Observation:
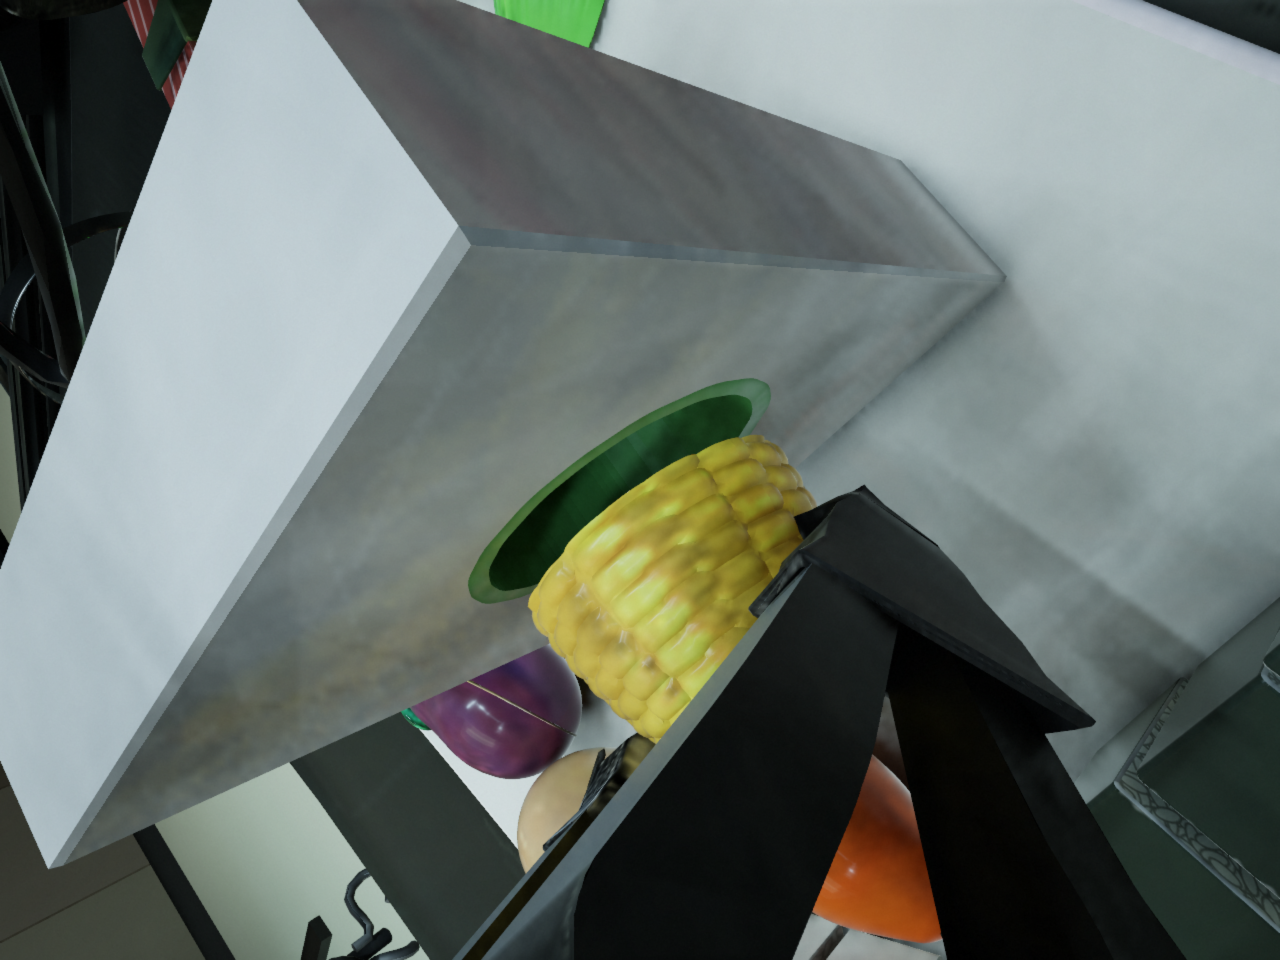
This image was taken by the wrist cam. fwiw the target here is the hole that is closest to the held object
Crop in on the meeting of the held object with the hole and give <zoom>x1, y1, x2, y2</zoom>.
<zoom>360, 200, 790, 630</zoom>
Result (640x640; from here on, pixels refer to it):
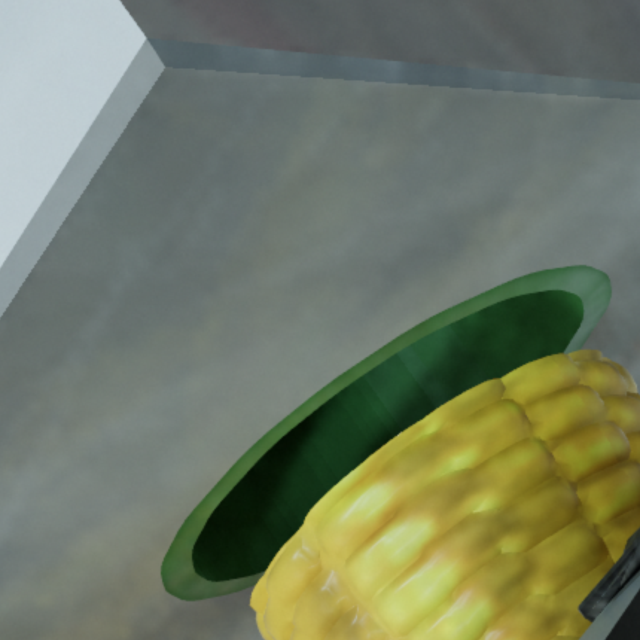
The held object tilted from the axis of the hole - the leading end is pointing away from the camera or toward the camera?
Away
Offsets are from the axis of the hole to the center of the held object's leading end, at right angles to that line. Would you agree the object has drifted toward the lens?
No
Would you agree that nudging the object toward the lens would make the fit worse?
No
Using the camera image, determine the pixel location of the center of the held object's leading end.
(436, 496)
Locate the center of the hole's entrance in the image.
(390, 444)
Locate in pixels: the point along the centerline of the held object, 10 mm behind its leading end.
(500, 586)
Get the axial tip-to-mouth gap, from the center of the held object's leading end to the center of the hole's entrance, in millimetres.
5
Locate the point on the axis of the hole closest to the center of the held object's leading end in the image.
(424, 493)
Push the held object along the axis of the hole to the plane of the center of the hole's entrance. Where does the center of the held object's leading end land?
(402, 449)
